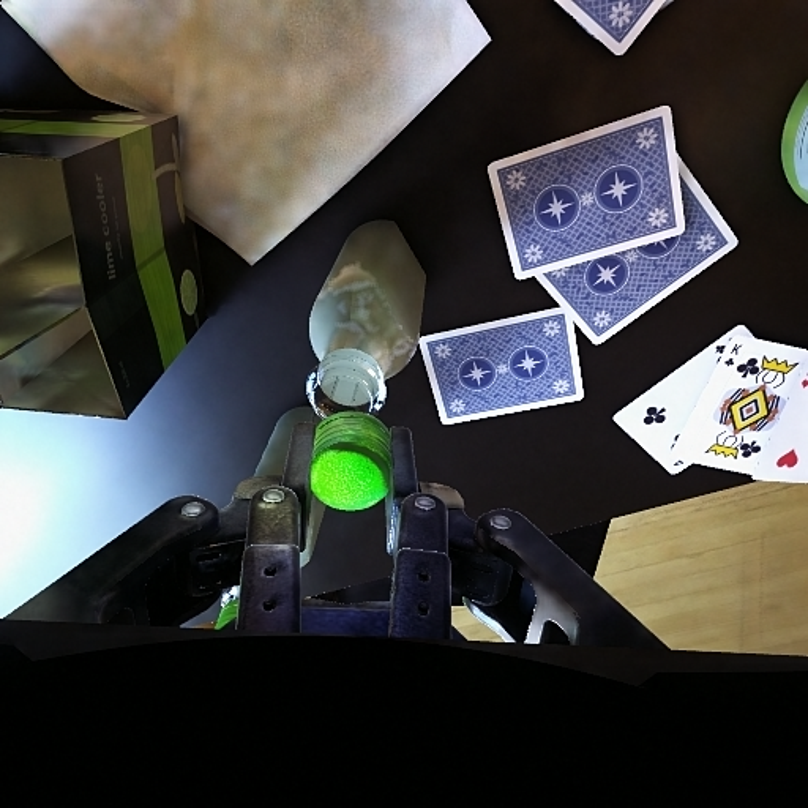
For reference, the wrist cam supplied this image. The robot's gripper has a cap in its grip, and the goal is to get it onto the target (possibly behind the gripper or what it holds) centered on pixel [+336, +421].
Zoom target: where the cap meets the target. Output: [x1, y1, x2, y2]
[290, 360, 480, 550]
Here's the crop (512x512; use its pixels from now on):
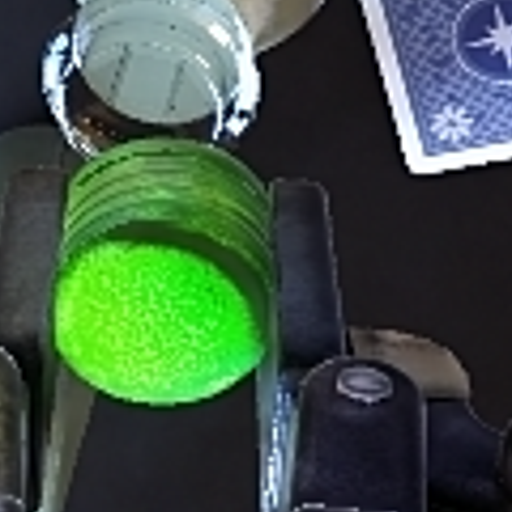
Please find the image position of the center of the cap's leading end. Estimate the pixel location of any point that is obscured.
(166, 229)
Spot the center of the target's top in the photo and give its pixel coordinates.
(125, 166)
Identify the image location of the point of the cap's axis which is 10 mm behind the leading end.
(164, 277)
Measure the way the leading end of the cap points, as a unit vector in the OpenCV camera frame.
[-0.05, -0.49, 0.87]
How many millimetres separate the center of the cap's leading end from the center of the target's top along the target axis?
14.9 mm
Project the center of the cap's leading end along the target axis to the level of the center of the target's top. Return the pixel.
(183, 160)
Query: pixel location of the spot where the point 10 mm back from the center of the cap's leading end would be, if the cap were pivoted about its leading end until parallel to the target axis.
(153, 281)
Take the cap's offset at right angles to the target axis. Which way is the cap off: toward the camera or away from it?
Toward the camera, 3.1 mm.
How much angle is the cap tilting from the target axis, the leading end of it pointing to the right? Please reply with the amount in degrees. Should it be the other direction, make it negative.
-6
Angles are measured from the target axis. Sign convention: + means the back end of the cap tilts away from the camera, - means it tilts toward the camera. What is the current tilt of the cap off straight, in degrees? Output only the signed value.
-4
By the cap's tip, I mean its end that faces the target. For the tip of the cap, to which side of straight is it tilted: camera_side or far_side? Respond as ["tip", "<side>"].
["tip", "far_side"]
